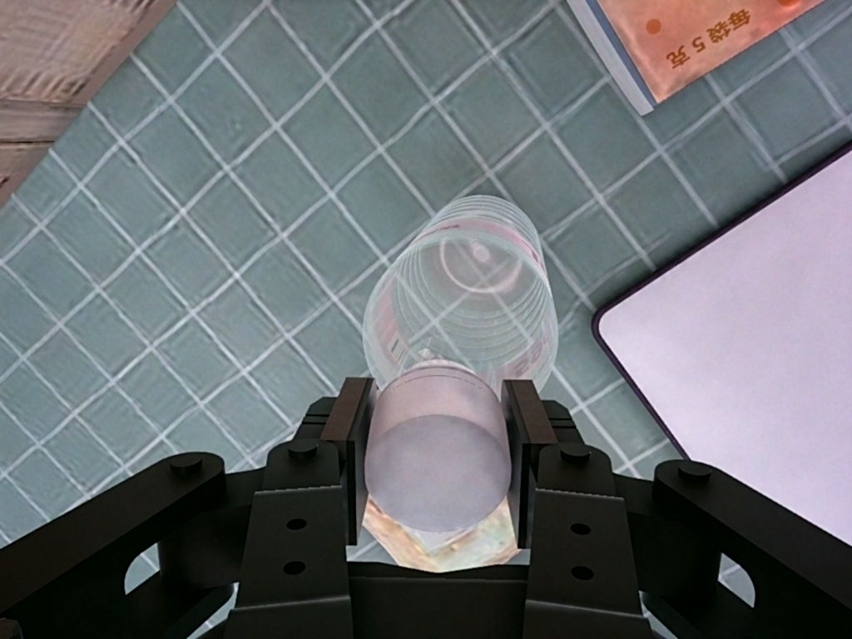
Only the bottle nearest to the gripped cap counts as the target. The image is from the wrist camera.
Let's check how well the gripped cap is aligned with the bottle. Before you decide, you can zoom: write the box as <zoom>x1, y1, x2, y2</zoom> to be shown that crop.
<zoom>320, 290, 560, 530</zoom>
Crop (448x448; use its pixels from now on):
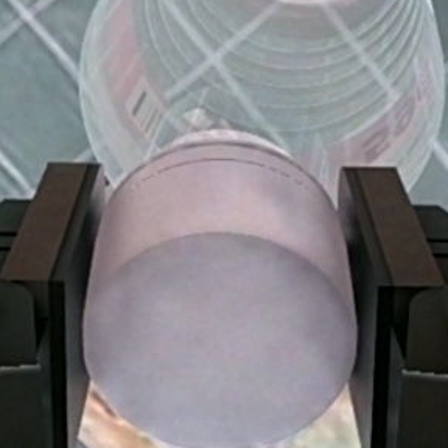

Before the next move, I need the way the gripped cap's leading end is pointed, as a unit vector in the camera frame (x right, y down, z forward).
[0.02, -0.41, 0.91]

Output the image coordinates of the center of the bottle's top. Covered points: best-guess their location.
(223, 223)

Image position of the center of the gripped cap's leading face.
(220, 245)

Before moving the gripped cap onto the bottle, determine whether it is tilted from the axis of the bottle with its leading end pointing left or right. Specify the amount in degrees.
left, 8 deg

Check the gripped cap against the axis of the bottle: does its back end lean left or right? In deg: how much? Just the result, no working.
right, 8 deg

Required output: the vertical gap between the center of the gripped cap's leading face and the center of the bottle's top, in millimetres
6.9 mm

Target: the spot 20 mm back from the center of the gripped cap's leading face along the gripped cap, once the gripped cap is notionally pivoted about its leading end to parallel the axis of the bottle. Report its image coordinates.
(200, 321)

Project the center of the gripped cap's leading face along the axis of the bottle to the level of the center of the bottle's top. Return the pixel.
(226, 223)

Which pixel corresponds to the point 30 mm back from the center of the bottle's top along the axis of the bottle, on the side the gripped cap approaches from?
(193, 335)

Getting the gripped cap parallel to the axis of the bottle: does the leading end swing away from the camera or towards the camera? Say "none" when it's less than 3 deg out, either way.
away

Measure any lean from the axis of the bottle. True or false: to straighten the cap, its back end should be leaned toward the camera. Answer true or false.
true
